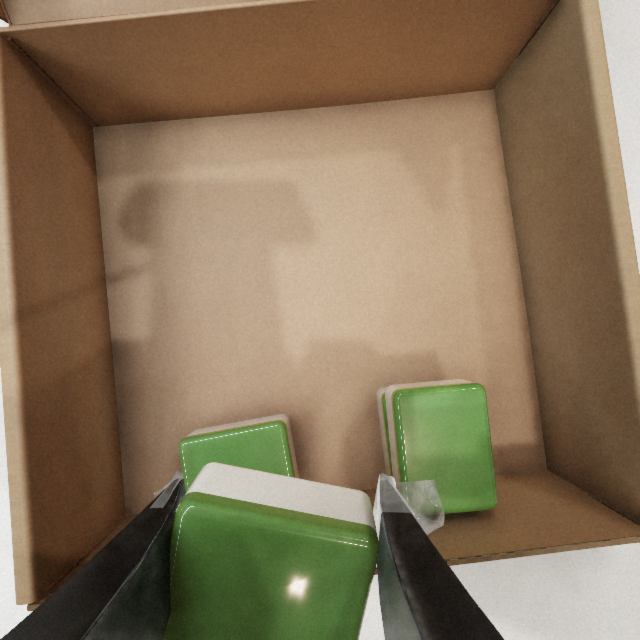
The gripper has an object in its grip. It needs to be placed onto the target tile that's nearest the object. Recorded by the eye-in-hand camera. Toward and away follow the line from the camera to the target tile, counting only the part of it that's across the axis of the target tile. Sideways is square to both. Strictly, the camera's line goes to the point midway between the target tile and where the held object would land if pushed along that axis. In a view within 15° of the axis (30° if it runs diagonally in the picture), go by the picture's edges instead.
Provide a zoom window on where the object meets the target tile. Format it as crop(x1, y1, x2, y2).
crop(90, 310, 420, 640)
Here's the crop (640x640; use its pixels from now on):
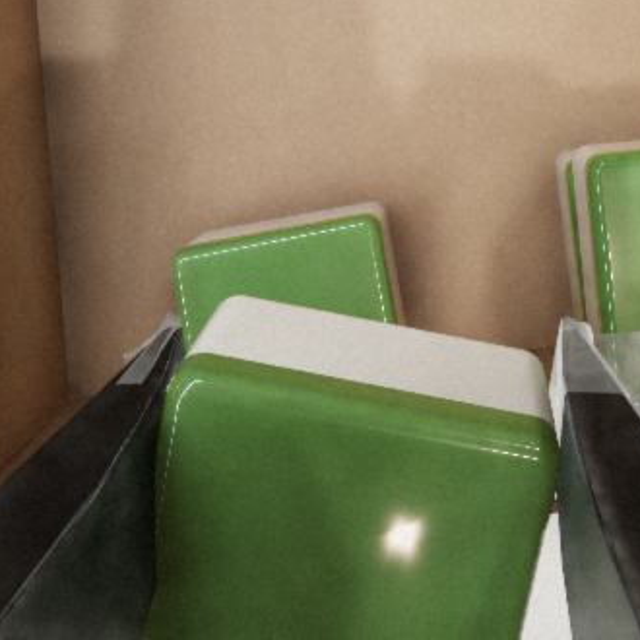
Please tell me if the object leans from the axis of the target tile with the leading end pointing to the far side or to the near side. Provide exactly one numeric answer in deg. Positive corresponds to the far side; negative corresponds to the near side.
-9
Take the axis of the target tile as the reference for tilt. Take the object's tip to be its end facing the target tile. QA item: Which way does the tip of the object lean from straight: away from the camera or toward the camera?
The tip leans 9° toward the camera.
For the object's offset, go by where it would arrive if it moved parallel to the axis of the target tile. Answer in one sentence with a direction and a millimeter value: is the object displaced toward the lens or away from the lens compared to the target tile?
It is displaced 10.1 mm toward the lens.
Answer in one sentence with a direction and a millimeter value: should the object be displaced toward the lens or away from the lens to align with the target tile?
It should be displaced 10.1 mm away from the lens.
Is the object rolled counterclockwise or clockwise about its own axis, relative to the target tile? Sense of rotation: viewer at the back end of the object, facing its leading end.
clockwise
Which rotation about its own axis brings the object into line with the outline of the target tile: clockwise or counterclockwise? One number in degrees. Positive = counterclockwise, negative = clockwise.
21
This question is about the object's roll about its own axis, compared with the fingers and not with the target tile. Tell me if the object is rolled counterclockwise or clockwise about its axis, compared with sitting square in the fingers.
clockwise
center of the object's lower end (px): (363, 429)
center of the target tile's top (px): (284, 314)
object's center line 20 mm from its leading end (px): (342, 539)
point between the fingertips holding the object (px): (372, 375)
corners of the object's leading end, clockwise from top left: (225, 286), (544, 348), (495, 568), (186, 508)
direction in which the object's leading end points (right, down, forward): [0.01, -0.11, 0.99]
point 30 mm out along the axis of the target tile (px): (250, 370)
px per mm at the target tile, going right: 4.9
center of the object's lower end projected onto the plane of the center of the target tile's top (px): (390, 306)
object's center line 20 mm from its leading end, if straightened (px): (345, 511)
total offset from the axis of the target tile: 21.6 mm
